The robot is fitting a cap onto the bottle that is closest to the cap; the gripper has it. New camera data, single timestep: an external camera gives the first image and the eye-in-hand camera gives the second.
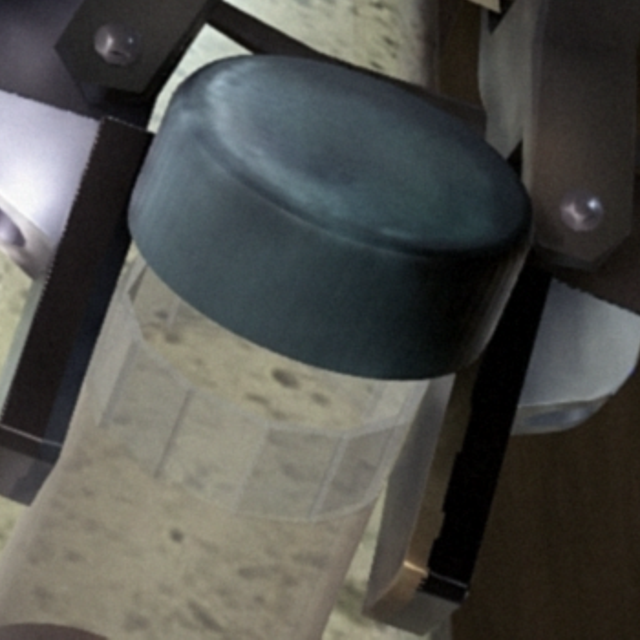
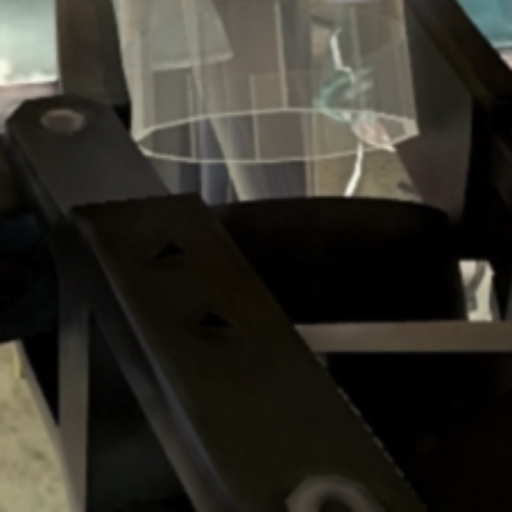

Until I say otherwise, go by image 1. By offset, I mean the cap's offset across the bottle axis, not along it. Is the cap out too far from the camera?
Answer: No

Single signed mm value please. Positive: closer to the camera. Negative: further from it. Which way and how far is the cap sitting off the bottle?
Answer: 3.3

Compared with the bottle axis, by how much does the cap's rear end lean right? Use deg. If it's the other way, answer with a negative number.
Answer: -0.1

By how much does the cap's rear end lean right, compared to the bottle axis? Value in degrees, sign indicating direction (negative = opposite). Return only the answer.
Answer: -0.1

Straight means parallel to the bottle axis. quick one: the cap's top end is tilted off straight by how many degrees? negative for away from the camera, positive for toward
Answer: -4.0°

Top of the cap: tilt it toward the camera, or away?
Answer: Toward

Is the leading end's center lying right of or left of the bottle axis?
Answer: right

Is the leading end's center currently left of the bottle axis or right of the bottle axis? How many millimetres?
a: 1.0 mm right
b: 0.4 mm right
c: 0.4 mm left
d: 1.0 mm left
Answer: a
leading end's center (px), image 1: x=308, y=272
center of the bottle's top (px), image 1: x=272, y=334
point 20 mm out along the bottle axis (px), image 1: x=333, y=184
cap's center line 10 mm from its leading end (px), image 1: x=340, y=193
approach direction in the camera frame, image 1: [-0.34, 0.81, 0.48]
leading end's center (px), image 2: x=277, y=231
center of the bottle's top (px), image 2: x=269, y=138
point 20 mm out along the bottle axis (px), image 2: x=283, y=308
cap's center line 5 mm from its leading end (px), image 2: x=281, y=273
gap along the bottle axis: 10.8 mm
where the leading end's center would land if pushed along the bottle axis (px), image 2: x=270, y=143
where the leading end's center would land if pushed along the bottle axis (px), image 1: x=275, y=353
